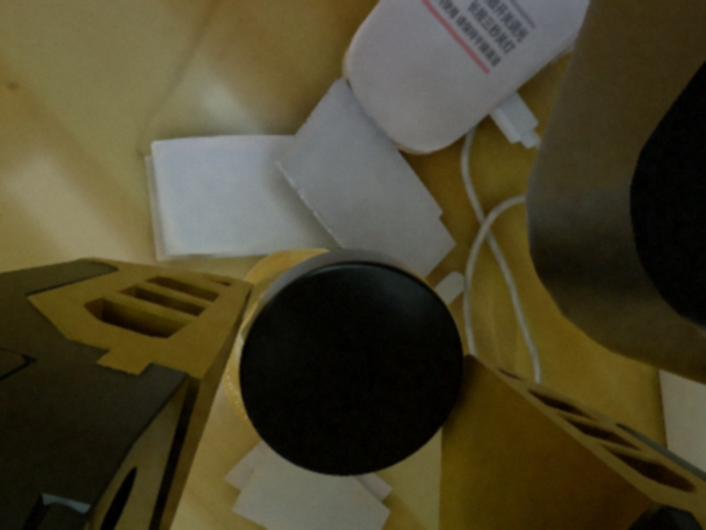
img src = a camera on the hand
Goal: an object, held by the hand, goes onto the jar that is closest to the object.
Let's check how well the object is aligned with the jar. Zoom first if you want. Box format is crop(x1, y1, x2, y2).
crop(170, 150, 550, 530)
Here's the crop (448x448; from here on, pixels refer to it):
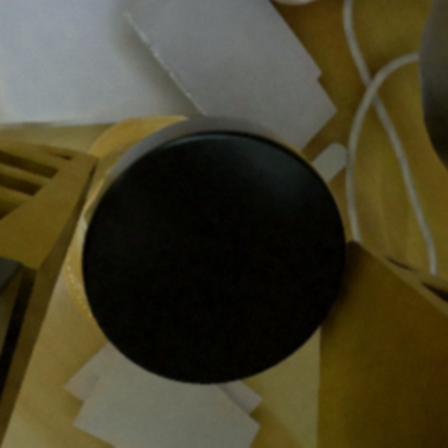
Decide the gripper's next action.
Swing the object's back end 2 deg to the near side, pivoting on its leading end. Shift the object 1.00 cm left and 0.56 cm to the far side. Then push it straight on.
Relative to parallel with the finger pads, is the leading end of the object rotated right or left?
left
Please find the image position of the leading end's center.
[210, 235]
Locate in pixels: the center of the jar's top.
[166, 257]
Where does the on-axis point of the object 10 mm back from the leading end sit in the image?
[215, 256]
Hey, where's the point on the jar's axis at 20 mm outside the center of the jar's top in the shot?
[172, 301]
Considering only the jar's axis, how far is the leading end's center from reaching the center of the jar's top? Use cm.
0.76 cm
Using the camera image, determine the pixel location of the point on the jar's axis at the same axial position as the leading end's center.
[168, 272]
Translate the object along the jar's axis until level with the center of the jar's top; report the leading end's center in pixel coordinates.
[205, 222]
